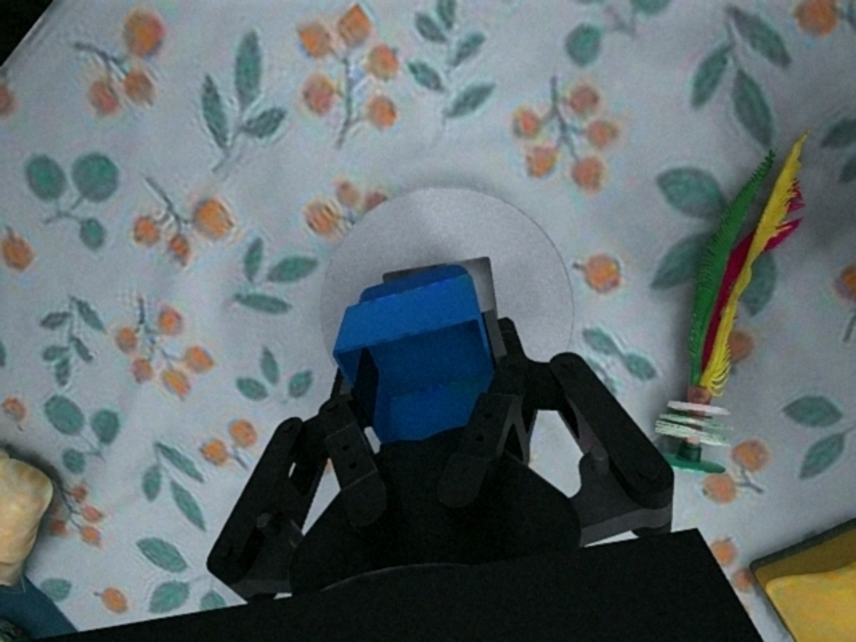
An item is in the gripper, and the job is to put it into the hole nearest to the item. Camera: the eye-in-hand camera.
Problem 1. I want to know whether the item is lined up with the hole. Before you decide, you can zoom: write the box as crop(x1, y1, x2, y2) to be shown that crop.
crop(300, 220, 530, 450)
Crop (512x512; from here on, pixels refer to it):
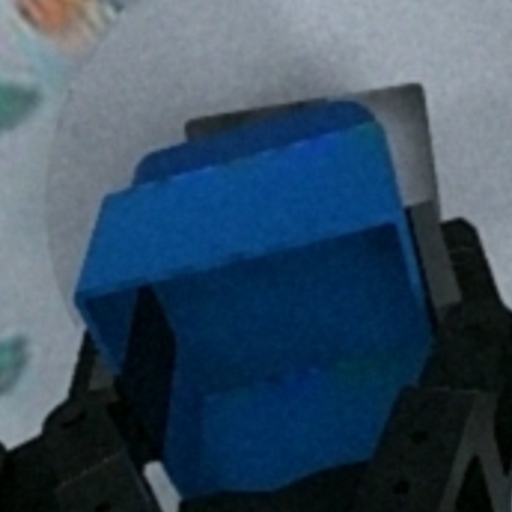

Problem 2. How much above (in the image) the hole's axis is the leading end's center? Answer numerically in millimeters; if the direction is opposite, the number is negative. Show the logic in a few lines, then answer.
Leading end at (280, 230), hole at (320, 220)
Gap along the axis ≈ 14.6 mm
Pushed straight in, it lands at (286, 219)
Its miss has a component of 0.3 px up in the image
Scale that way ≈ 3.83 px/mm
Offset = 0.3 / 3.83 = 0.1 mm
=> 0.1

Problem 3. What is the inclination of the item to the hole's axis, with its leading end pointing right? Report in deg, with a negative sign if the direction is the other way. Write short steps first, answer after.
Leading end at (280, 230)
50 mm back along its center line: (283, 368)
If it were straight, that would be at (254, 279)
The difference has a component of 26.4 px right
At about 5.2 px/mm, that's 26.4 / 5.2 = 5.1 mm
Its tail end leans asin(5.1 / 50) = 6° that way, so its leading end points left
=> -6

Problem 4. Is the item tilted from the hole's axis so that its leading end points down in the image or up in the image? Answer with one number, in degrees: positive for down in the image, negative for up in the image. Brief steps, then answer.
Leading end at (280, 230)
50 mm back along its center line: (283, 368)
If it were straight, that would be at (254, 279)
The difference has a component of 93.3 px down in the image
At about 5.03 px/mm, that's 93.3 / 5.03 = 18.5 mm
Its tail end leans asin(18.5 / 50) = 22° that way, so its leading end points up in the image
=> -22

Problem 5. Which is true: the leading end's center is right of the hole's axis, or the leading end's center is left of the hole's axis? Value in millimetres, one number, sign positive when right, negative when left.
-8.7

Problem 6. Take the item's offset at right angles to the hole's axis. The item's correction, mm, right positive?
8.7 mm

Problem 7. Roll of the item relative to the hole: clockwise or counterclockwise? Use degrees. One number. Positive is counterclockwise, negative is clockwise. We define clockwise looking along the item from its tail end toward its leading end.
6

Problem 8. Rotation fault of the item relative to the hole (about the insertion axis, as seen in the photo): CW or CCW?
CCW

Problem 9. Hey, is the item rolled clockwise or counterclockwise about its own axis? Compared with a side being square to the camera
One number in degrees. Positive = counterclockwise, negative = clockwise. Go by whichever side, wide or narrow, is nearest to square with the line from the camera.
16

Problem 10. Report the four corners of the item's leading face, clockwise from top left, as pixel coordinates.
(122, 159), (368, 90), (424, 294), (206, 347)

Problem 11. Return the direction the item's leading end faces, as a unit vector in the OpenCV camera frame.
[-0.02, -0.53, 0.85]

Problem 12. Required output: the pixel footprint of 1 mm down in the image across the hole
3.8
